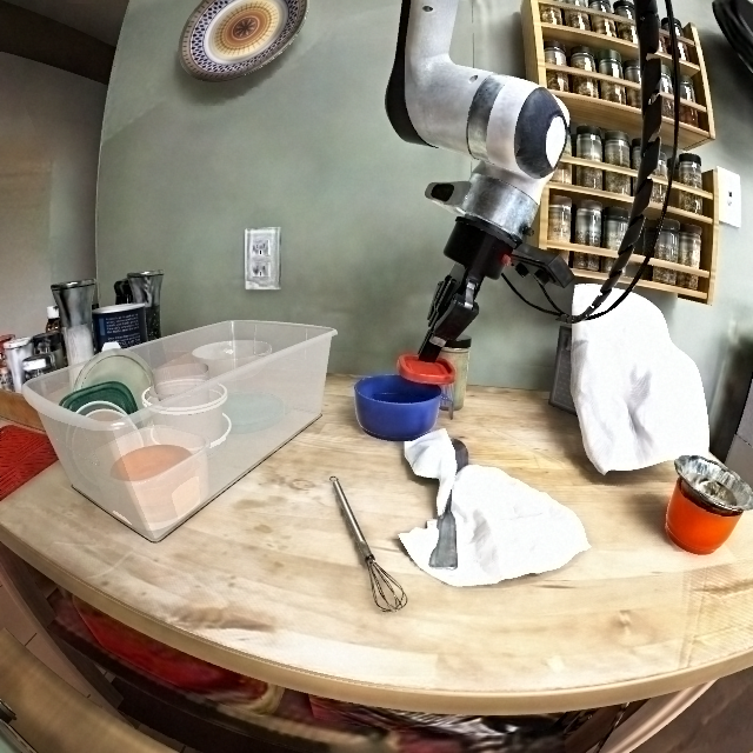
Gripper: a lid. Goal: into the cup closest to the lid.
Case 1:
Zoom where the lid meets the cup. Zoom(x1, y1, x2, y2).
zoom(330, 310, 530, 510)
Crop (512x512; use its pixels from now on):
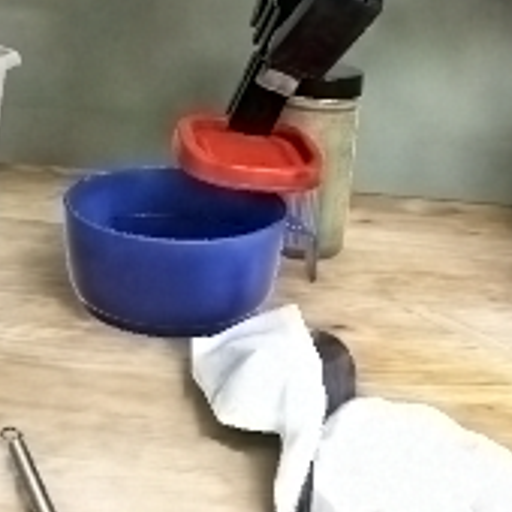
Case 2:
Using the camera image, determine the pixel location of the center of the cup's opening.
[175, 200]
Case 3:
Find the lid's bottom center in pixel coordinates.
[243, 158]
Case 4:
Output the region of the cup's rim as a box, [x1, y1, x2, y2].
[68, 167, 283, 239]
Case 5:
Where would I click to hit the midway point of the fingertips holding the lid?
[244, 128]
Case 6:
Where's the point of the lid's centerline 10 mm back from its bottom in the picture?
[246, 138]
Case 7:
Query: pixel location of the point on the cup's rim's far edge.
[180, 168]
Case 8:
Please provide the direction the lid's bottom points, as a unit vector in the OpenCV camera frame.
[-0.12, 0.91, 0.39]
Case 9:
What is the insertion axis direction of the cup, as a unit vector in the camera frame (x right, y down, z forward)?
[-0.03, 0.95, 0.30]
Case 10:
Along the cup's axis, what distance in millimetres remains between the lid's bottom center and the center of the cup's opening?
24 mm
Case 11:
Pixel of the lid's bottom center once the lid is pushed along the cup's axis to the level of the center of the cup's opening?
[239, 208]
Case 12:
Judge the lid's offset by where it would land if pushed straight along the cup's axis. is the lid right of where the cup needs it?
yes
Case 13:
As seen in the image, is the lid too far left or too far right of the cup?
Too far right
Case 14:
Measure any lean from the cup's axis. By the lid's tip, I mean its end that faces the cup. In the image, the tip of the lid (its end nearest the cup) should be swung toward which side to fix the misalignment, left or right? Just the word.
right
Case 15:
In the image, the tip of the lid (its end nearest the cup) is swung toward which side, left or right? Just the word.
left
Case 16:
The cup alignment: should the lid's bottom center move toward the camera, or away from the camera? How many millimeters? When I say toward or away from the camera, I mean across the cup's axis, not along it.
Unclear from this view: probably between 4 mm toward and 14 mm away. A closer look or another angle would help.
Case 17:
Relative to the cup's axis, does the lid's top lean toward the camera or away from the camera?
Toward
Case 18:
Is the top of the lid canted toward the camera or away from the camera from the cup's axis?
Toward
